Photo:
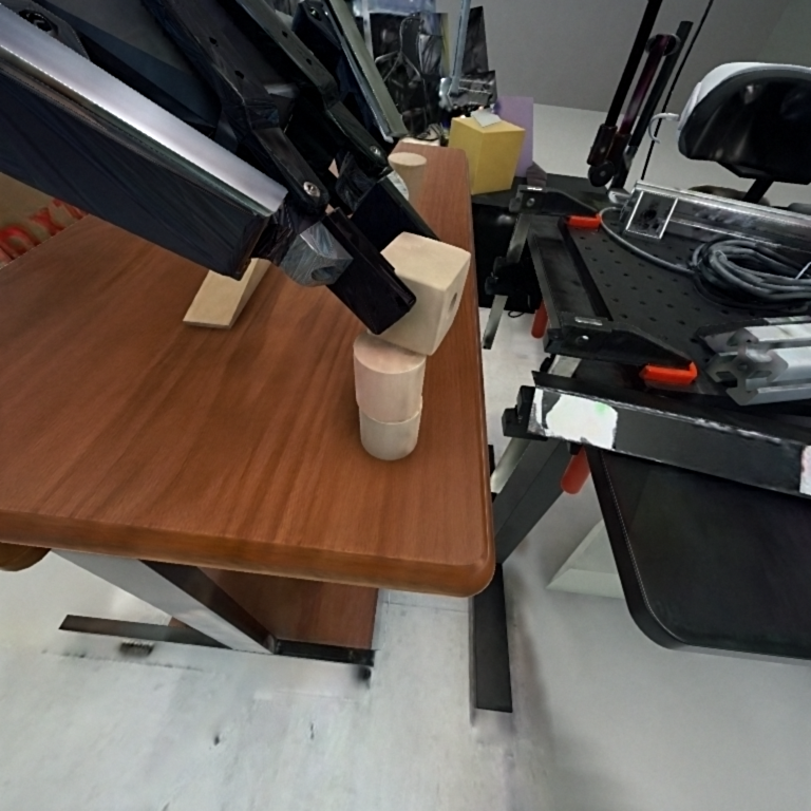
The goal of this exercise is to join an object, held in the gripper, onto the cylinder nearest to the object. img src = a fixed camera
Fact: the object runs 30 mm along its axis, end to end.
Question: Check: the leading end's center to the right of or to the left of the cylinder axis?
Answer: right
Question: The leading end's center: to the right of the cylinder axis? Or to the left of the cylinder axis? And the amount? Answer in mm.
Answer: right, 8.1 mm
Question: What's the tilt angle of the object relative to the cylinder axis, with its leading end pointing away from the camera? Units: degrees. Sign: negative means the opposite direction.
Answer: 0.8
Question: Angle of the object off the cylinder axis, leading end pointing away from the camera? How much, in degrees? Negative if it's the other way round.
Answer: 0.8
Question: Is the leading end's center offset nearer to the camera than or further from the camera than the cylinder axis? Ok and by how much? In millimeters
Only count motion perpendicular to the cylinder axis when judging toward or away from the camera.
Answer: further, 11.9 mm
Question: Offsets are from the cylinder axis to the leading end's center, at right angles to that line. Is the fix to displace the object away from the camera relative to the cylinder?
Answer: No
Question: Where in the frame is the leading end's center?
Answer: (412, 325)
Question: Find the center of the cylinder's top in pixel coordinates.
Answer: (390, 346)
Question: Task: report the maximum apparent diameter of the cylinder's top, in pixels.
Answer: 74 px
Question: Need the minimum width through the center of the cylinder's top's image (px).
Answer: 48 px
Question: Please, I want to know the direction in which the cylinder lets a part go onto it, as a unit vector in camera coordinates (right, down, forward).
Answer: [-0.08, 0.65, 0.75]
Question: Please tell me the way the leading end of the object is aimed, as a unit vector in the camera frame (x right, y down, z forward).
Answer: [-0.11, 0.64, 0.76]
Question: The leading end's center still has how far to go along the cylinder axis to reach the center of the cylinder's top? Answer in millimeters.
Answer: 2.1 mm
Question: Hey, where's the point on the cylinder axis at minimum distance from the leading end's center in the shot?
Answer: (390, 342)
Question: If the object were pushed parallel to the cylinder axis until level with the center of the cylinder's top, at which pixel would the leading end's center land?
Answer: (412, 330)
